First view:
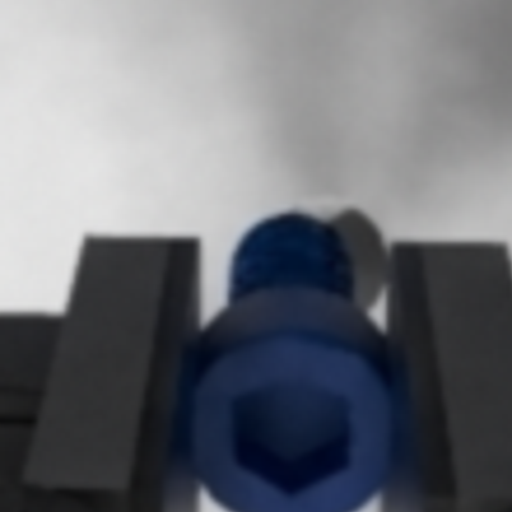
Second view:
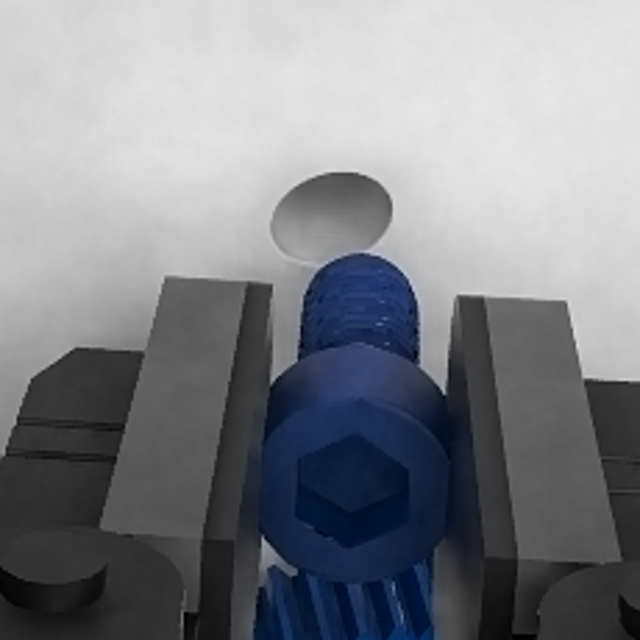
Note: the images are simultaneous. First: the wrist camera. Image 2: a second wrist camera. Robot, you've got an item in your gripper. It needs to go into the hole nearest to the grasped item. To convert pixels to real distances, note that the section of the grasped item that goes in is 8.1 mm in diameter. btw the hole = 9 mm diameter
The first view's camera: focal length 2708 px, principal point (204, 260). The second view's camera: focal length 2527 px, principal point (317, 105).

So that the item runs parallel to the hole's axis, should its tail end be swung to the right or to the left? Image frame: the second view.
right
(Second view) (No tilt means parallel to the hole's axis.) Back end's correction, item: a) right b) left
a
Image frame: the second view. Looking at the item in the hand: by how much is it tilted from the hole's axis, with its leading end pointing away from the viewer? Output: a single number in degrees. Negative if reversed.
23
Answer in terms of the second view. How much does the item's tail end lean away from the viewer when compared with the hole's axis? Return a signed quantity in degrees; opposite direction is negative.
-23
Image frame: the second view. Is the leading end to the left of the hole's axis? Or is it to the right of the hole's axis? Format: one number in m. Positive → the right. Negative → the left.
0.0001
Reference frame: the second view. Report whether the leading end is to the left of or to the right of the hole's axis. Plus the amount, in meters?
0.0001 m right
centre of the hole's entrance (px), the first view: (324, 264)
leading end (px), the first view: (291, 267)
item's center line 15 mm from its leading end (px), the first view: (291, 350)
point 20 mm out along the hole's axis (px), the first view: (252, 261)
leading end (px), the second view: (360, 307)
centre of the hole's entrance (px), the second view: (332, 220)
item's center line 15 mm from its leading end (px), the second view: (356, 399)
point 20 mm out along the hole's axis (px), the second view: (392, 415)
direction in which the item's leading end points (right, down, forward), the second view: [0.03, -0.32, 0.95]
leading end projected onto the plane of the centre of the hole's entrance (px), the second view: (332, 217)
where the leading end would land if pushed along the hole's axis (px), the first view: (324, 268)
